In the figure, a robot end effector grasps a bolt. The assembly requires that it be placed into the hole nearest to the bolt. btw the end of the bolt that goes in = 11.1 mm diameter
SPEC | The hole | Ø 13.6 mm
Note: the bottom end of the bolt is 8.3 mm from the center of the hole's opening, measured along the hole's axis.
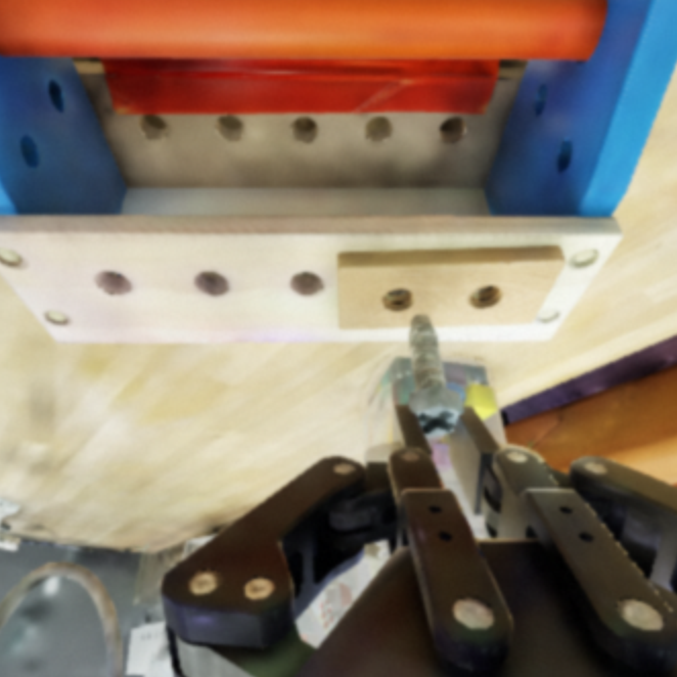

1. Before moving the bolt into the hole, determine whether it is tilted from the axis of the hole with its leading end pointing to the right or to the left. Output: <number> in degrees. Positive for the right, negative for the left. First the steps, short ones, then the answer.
Leading end at (420, 320)
50 mm back along its center line: (434, 420)
If it were straight, that would be at (436, 430)
The difference has a component of 0.3 px to the left
At about 2.86 px/mm, that's 0.3 / 2.86 = 0.1 mm
Its tail end leans asin(0.1 / 50) = 0° that way
Answer: 0
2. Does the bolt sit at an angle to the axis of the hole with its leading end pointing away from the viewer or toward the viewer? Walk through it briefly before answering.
Leading end at (420, 320)
50 mm back along its center line: (434, 420)
If it were straight, that would be at (436, 430)
The difference has a component of 8.4 px toward the viewer
At about 1.17 px/mm, that's 8.4 / 1.17 = 7.2 mm
Its tail end leans asin(7.2 / 50) = 8° that way, so its leading end points away from the viewer
Answer: away
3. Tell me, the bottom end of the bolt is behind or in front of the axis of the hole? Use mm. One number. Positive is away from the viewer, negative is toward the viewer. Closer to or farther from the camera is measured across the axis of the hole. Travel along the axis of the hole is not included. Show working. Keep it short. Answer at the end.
Leading end at (420, 320), hole at (398, 300)
Gap along the axis ≈ 8.3 mm
Pushed straight in, it lands at (418, 304)
Its miss has a component of 7.1 px away from the viewer
Scale that way ≈ 1.52 px/mm
Offset = 7.1 / 1.52 = 4.7 mm
Answer: 4.7
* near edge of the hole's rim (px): (397, 290)
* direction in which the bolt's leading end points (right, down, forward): [0.01, -0.79, 0.61]
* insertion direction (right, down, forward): [-0.03, -0.87, 0.50]
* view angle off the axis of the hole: 50°
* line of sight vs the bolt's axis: 45°
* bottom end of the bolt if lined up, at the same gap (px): (400, 316)
